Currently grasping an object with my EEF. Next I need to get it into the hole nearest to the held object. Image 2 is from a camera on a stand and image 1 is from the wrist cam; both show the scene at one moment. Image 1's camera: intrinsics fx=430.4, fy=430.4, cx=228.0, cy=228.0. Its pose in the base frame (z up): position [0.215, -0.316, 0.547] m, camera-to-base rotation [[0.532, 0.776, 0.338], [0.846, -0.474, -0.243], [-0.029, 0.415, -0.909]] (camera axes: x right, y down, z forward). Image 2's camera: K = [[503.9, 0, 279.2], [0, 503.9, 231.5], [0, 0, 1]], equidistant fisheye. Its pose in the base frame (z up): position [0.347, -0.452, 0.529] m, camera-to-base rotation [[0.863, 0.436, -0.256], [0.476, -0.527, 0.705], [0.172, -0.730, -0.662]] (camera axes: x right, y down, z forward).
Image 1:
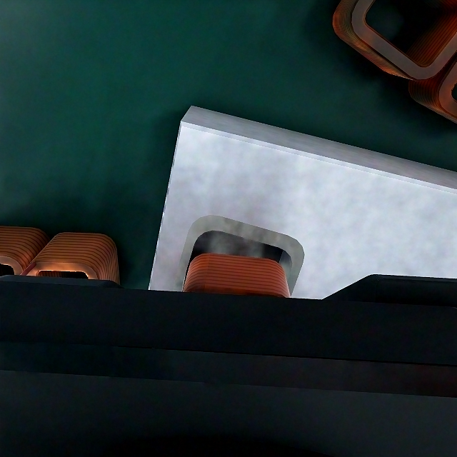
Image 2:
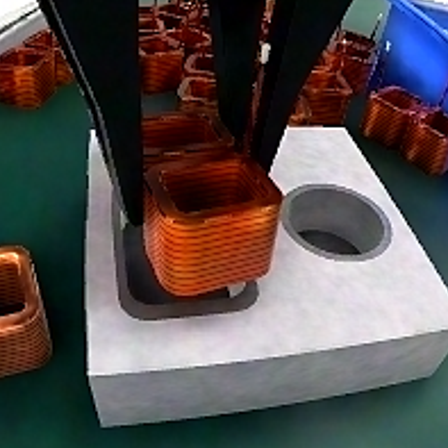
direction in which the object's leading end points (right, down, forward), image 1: [0.02, -0.34, 0.94]
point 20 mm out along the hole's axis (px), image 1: [224, 351]
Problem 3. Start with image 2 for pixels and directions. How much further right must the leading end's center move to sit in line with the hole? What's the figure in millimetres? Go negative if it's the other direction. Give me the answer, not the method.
-3.6
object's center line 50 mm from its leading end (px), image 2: [198, 52]
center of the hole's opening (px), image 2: [176, 228]
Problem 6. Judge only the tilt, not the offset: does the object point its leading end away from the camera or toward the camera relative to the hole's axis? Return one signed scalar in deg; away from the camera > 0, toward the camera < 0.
-4
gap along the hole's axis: 4.4 mm
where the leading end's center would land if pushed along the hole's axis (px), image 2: [188, 235]
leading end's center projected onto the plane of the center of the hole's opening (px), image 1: [233, 321]
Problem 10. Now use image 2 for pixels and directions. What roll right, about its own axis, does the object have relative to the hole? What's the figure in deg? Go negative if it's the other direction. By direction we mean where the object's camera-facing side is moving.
+11
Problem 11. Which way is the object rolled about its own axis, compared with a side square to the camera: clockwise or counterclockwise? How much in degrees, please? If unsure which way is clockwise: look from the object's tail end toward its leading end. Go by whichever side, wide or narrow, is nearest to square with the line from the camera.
counterclockwise, 20 degrees
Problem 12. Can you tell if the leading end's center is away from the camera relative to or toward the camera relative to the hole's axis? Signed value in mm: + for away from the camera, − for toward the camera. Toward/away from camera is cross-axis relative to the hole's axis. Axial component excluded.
-2.9
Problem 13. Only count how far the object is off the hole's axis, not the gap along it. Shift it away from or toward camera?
Away
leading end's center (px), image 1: [232, 329]
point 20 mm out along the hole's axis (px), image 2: [179, 172]
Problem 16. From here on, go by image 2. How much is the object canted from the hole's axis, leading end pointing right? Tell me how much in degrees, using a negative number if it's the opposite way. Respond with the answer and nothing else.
+1
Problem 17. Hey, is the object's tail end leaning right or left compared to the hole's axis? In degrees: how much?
left, 1 degree
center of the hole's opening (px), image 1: [226, 310]
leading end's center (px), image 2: [188, 224]
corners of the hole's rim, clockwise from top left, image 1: [196, 226], [298, 249], [252, 382], [164, 364]
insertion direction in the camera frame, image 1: [0.03, -0.42, 0.91]
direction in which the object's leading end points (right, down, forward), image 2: [-0.14, 0.78, 0.61]
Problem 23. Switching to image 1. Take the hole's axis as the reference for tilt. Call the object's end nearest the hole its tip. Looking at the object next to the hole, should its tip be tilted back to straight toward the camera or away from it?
Its tip should be tilted back toward the camera.
